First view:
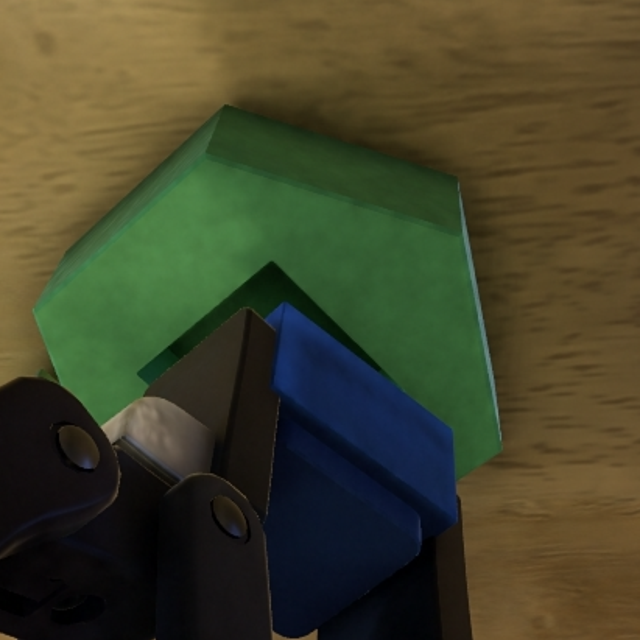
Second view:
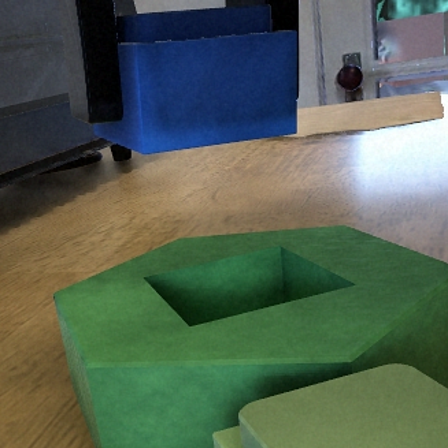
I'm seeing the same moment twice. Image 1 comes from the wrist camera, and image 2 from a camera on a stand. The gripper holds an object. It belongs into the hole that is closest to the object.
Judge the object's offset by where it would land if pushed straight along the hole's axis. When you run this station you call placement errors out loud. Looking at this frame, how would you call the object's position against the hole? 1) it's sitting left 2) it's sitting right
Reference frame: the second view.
1
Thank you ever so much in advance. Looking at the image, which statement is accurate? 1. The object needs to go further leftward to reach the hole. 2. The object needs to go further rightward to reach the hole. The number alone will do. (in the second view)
2
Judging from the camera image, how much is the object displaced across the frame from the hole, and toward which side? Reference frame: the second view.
6.6 mm toward the left
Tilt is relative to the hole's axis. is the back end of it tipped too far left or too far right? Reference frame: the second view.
right
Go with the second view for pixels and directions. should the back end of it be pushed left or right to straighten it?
left
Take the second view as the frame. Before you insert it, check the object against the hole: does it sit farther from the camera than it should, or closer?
Farther
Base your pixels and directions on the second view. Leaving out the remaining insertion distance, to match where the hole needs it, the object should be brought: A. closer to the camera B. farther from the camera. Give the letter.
A
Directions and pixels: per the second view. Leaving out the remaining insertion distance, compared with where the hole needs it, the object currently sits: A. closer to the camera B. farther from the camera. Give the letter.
B
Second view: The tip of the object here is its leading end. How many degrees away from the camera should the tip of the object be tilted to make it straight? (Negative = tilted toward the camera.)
-2°
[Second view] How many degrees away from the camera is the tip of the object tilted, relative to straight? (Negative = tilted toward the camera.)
2°
